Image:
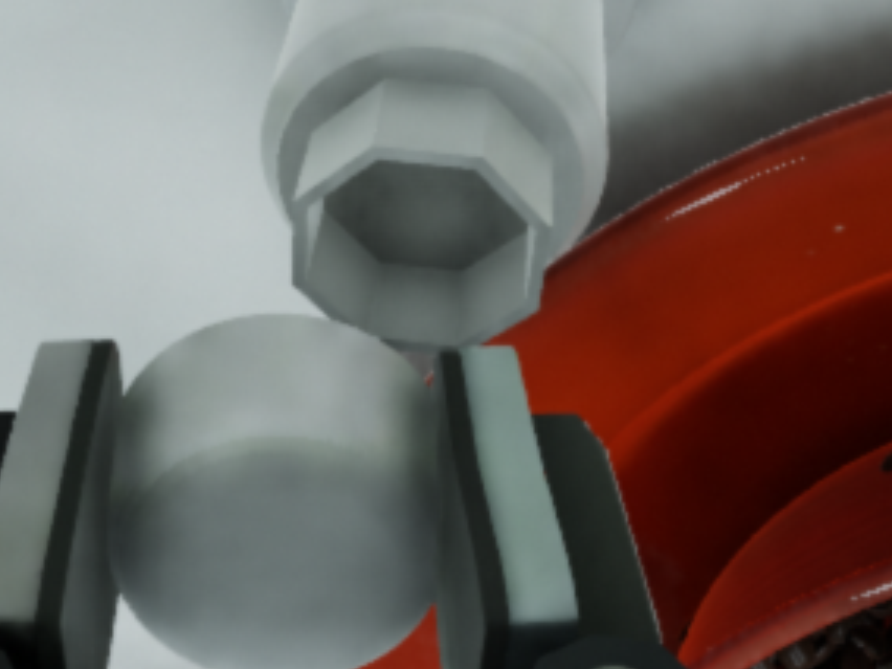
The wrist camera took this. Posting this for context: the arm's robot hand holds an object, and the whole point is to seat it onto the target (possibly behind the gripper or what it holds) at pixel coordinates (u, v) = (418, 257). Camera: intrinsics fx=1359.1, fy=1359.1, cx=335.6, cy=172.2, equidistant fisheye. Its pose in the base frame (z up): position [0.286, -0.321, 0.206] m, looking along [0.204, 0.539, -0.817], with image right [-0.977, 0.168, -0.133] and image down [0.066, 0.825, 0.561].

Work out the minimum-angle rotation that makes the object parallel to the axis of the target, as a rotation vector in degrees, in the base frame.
[-11, 11, 0]
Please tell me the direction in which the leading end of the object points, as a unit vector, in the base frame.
[0.20, 0.20, -0.96]
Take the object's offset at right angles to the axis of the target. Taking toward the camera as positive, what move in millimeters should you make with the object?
14.0 mm
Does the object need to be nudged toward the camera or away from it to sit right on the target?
Toward it
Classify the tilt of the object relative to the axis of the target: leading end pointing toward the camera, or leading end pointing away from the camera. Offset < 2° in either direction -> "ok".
away
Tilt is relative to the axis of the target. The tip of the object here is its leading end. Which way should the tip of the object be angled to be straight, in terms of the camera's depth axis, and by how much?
Toward the camera, 14°
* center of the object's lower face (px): x=279, y=464
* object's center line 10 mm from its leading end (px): x=279, y=527
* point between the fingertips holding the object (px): x=280, y=416
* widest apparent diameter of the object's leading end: 341 px
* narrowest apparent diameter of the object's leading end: 282 px
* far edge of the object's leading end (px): x=263, y=595
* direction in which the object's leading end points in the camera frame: [-0.03, -0.36, 0.93]
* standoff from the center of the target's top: 16.9 mm
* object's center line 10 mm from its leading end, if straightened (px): x=261, y=545
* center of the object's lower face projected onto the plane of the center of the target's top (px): x=306, y=346
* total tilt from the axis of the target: 16°
